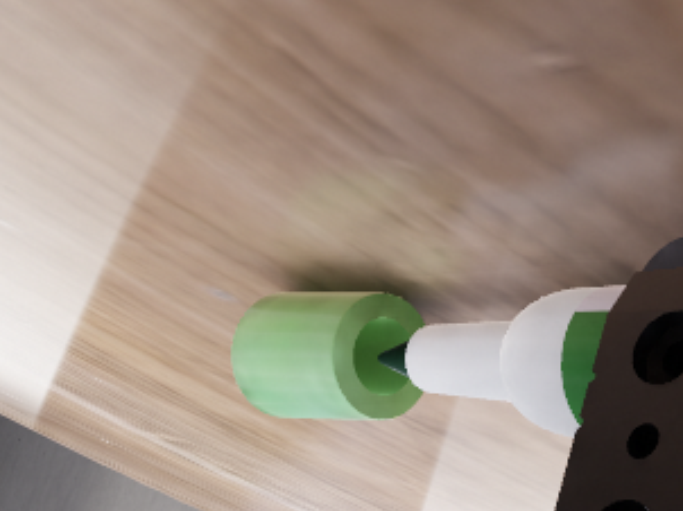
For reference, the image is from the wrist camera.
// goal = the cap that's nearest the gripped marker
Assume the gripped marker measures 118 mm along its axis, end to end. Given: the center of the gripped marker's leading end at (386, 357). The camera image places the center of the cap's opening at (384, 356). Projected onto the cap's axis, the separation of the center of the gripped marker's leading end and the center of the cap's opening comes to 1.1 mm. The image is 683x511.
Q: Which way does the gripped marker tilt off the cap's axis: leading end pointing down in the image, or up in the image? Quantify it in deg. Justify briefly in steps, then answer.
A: Leading end at (386, 357)
20 mm back along its center line: (503, 361)
If it were straight, that would be at (496, 358)
The difference has a component of 2.6 px down in the image
At about 9.01 px/mm, that's 2.6 / 9.01 = 0.3 mm
Its back end leans asin(0.3 / 20) = 1° that way, so its leading end points up in the image
So: up, 1 degree
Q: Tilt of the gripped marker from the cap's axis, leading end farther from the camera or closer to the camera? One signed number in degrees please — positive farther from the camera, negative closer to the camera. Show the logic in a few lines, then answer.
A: If it were straight, the gripped marker would be seen about 38° from end-on
It's seen about 40° from end-on
Its back end leans 40 - 38 = 2° farther from the camera, so its leading end points closer to the camera
So: -2
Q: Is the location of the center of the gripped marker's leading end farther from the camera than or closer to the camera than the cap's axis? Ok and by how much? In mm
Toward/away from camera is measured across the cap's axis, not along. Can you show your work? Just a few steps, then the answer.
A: Leading end at (386, 357), cap at (384, 356)
Gap along the axis ≈ 1.1 mm
Pushed straight in, it lands at (381, 357)
Its miss has a component of 2.7 px closer to the camera
Scale that way ≈ 6.42 px/mm
Offset = 2.7 / 6.42 = 0.4 mm
So: closer, 0.4 mm
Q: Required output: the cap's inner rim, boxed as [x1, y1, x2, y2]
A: [352, 317, 414, 395]
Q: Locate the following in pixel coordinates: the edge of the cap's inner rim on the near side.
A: (352, 356)
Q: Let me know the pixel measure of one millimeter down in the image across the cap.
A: 8.2
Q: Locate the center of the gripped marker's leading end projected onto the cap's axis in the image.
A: (389, 356)
